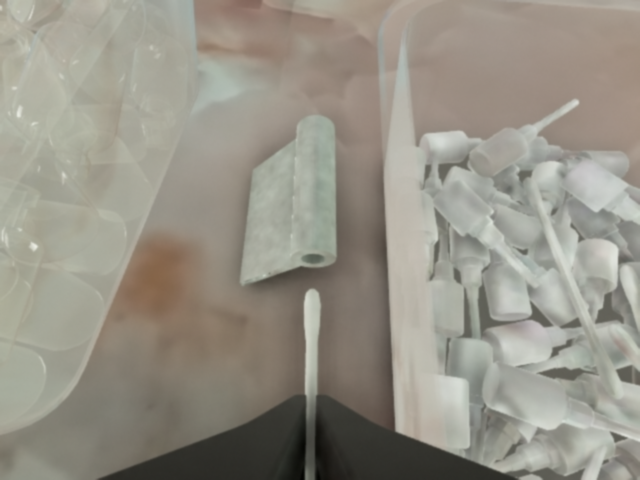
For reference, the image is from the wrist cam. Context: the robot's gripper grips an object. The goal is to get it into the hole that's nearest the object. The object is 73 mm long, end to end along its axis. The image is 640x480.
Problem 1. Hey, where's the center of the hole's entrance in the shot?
(313, 258)

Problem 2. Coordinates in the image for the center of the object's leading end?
(312, 289)

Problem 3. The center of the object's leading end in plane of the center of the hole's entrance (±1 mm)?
No

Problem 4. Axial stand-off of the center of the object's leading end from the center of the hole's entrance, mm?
10 mm

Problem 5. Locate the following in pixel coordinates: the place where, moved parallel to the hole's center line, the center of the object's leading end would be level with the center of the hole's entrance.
(313, 253)

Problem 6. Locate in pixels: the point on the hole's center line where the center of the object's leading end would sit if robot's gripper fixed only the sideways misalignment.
(312, 293)

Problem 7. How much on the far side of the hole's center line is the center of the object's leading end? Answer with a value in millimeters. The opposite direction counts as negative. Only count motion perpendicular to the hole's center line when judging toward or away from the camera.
-3

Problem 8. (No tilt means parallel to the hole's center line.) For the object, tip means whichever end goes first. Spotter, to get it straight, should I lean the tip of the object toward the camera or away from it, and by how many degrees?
Away from the camera, 8°
